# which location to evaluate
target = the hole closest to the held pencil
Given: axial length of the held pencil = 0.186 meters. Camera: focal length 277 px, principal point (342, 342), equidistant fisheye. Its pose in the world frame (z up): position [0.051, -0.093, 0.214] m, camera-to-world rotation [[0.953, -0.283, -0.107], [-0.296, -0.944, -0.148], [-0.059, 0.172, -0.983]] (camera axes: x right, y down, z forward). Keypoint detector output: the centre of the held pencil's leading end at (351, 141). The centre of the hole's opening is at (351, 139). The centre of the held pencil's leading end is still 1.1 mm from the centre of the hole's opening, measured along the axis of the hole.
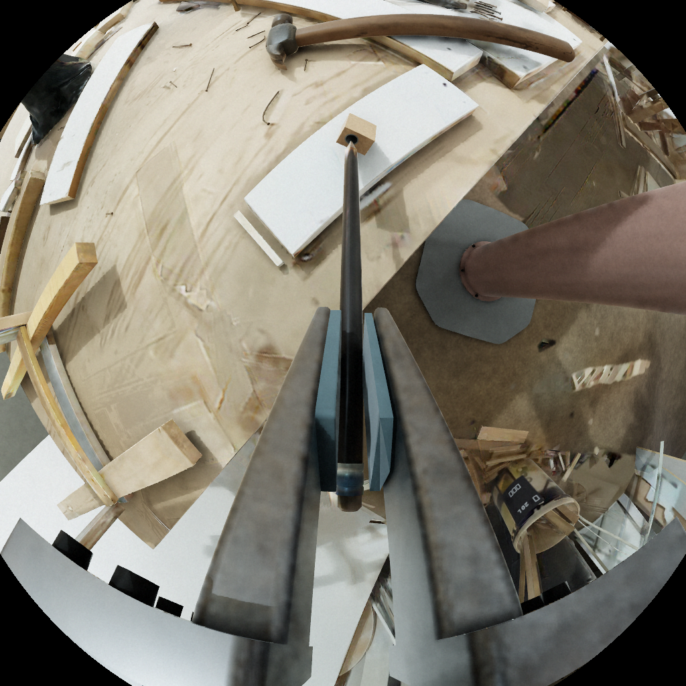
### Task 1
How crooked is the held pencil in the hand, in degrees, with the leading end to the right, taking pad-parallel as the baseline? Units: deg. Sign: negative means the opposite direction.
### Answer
0
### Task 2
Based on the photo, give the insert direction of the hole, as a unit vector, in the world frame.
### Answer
[0.33, 0.77, -0.54]
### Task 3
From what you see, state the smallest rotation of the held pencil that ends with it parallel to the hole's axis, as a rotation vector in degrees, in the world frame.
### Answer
[-1, -3, -5]
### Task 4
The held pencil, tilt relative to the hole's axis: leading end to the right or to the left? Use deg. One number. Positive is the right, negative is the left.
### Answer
-6
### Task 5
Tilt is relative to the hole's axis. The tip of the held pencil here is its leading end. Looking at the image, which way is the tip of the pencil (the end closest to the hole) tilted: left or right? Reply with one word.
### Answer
left
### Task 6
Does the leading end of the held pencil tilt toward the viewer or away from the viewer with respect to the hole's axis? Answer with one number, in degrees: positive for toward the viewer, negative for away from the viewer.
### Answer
-1
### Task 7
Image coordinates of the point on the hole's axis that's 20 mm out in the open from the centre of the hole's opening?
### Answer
(348, 153)
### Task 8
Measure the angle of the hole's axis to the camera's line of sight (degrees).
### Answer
26
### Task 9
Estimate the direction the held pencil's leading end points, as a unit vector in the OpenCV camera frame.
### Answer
[0.02, -0.92, 0.39]
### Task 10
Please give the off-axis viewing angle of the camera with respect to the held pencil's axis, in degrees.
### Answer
25
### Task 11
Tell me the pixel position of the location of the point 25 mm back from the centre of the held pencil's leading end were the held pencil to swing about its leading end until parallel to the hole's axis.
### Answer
(346, 159)
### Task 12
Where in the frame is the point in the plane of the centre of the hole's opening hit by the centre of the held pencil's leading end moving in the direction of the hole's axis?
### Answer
(351, 140)
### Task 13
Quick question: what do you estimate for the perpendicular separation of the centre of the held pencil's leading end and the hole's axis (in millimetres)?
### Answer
0.9
